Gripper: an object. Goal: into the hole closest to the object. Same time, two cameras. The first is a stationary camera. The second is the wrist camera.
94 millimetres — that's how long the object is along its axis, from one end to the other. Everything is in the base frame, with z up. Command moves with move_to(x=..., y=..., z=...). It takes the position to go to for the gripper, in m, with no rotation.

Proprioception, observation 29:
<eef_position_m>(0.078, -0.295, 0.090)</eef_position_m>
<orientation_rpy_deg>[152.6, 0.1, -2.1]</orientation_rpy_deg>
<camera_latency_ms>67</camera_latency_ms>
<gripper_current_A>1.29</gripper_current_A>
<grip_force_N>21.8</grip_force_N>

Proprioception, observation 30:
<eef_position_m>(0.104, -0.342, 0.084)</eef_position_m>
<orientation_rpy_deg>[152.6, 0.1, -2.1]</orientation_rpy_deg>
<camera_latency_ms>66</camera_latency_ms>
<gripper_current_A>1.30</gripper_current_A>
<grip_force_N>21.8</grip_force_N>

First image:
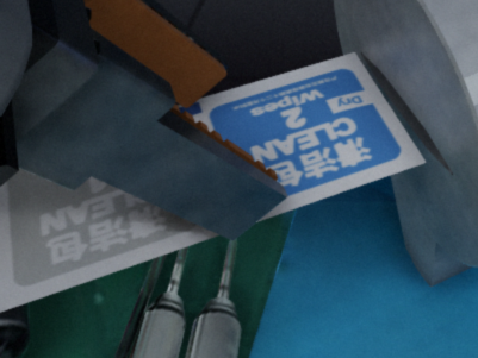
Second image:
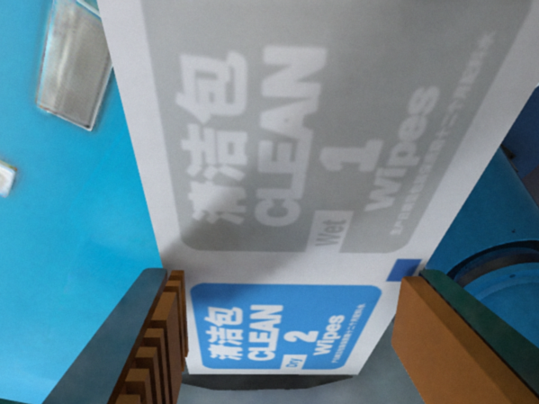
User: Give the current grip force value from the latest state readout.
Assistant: 21.8 N

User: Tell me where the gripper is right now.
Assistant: (0.104, -0.342, 0.084)

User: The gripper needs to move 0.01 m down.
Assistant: move_to(x=0.104, y=-0.342, z=0.074)

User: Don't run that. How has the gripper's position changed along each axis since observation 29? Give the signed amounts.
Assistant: (0.026, -0.047, -0.006)
